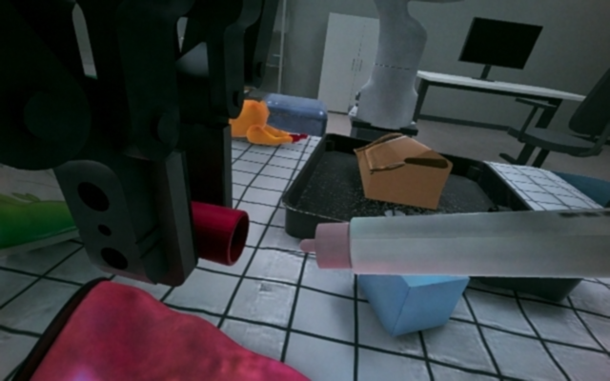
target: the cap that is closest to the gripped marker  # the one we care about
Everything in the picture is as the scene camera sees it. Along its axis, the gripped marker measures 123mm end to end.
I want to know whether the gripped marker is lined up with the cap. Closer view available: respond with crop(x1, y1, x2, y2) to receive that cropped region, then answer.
crop(210, 81, 510, 381)
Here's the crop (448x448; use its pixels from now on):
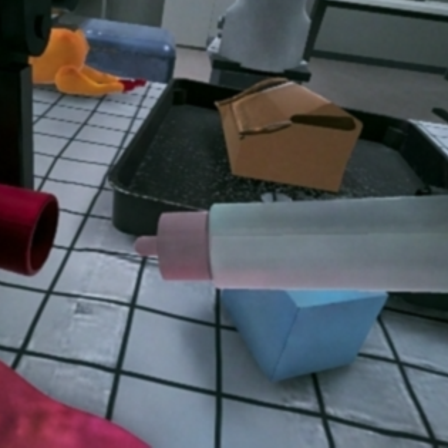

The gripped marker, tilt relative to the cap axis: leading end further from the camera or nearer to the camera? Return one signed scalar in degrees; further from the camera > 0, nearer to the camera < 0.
13

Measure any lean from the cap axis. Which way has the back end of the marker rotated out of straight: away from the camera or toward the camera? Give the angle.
Toward the camera, 13°

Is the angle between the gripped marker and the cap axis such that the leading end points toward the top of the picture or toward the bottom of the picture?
down
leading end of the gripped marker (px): [134, 246]
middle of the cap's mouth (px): [44, 235]
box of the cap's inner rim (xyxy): [29, 201, 58, 270]
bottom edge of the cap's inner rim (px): [35, 270]
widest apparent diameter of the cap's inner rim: 72 px
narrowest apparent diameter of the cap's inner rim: 21 px
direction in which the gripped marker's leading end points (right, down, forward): [-0.96, 0.07, 0.27]
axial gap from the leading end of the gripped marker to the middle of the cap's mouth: 17.7 mm
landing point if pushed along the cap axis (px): [47, 226]
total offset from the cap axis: 1.8 mm
